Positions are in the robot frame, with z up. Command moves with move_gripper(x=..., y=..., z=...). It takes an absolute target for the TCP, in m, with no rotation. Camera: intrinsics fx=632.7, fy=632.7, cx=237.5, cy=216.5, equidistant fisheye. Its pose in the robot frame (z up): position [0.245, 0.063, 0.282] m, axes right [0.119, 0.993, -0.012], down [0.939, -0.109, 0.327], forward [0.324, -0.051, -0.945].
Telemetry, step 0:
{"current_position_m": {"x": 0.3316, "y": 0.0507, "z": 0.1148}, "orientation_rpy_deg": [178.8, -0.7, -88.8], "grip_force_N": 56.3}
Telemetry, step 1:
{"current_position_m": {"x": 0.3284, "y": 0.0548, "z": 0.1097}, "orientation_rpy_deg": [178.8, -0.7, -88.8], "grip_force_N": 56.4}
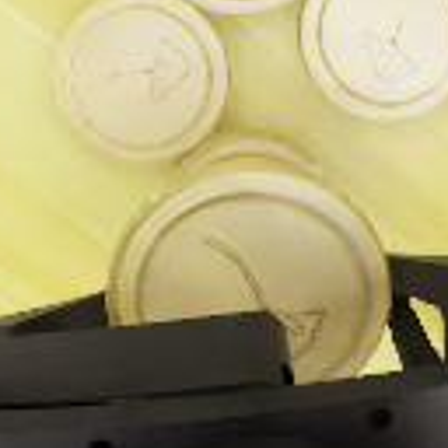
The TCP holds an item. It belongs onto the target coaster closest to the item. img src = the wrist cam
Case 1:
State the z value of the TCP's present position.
0.1097 m

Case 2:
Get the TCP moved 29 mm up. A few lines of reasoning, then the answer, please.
Now at {"x": 0.3284, "y": 0.0548, "z": 0.1097}
Move by {"x": 0.0000, "y": 0.0000, "z": 0.0290}
x: 0.3284 + 0.0000 = 0.3284
y: 0.0548 + 0.0000 = 0.0548
z: 0.1097 + 0.0290 = 0.1387
=> move_gripper(x=0.3284, y=0.0548, z=0.1387)
